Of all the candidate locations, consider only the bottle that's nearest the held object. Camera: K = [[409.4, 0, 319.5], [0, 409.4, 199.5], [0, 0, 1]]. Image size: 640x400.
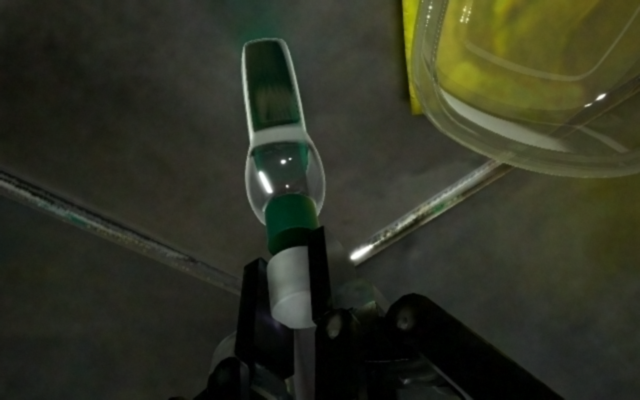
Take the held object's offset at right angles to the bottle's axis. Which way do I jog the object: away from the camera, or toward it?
toward
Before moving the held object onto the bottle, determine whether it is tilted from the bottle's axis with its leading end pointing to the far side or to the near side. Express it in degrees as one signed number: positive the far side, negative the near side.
+1
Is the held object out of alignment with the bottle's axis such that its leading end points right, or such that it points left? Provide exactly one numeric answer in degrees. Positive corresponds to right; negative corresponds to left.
0
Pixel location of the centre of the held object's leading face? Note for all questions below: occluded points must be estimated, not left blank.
[298, 266]
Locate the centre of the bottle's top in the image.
[295, 243]
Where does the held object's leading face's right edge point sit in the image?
[329, 260]
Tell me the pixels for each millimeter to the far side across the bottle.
1.7
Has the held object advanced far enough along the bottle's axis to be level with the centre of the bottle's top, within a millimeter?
no
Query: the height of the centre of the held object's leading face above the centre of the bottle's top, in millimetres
7.1
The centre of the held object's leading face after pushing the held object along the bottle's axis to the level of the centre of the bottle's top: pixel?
[295, 250]
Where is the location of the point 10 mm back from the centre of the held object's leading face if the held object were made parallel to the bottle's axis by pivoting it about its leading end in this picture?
[302, 289]
